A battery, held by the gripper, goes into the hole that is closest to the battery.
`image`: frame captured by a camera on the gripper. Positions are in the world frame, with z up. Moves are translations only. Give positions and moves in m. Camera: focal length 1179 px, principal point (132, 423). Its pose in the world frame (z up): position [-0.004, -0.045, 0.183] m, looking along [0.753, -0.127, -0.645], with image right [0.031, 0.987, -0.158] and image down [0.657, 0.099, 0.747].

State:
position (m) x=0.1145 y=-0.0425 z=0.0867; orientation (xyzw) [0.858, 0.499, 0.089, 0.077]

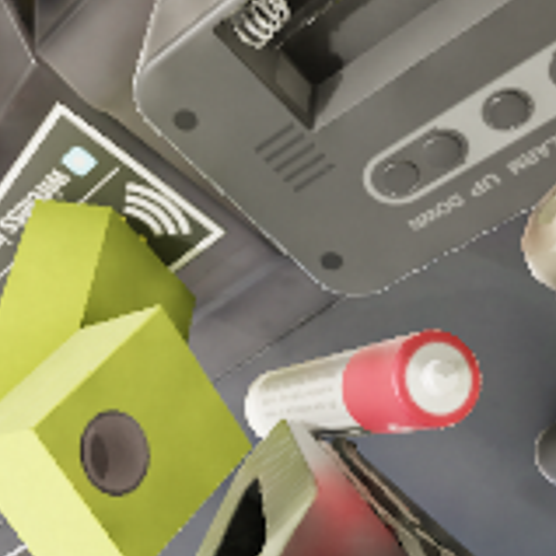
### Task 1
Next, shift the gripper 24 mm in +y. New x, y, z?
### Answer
x=0.1145 y=-0.0185 z=0.0867
